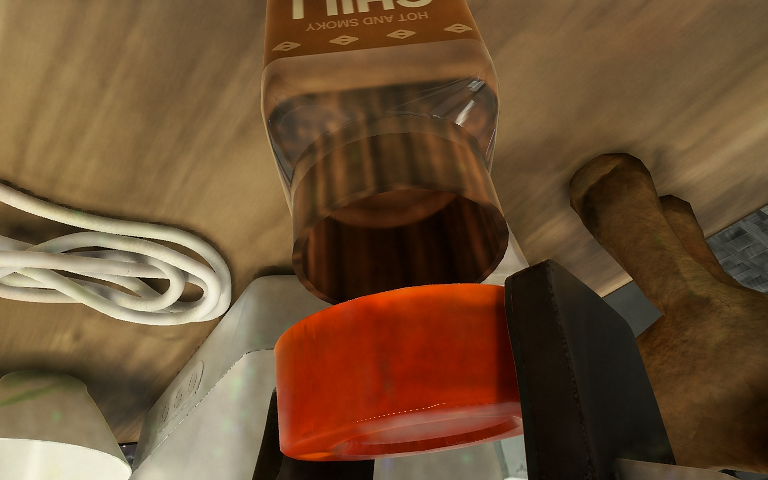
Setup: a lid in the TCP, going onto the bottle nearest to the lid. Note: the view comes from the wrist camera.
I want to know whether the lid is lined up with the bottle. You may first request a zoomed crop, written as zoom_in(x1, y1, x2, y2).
zoom_in(260, 30, 710, 480)
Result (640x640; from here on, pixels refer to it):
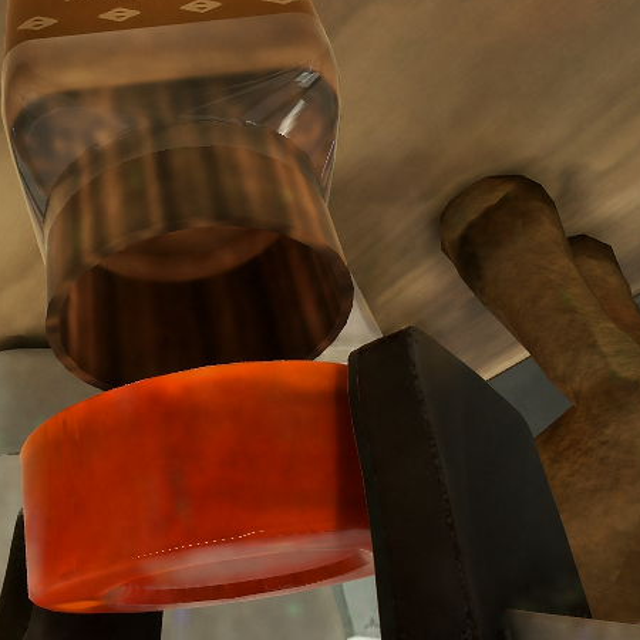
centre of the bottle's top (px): x=200, y=324
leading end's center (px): x=217, y=441
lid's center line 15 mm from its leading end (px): x=238, y=578
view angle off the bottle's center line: 54 deg
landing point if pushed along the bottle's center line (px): x=202, y=347
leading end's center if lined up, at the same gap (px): x=216, y=420

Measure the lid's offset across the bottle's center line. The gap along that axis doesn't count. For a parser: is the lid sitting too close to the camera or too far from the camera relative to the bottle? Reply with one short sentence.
It is too far from the camera.

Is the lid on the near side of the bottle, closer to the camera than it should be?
No

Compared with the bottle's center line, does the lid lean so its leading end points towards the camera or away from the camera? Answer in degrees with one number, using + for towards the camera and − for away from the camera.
9

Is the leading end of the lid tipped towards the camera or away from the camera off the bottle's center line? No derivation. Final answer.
towards
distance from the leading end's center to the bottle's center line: 5 mm
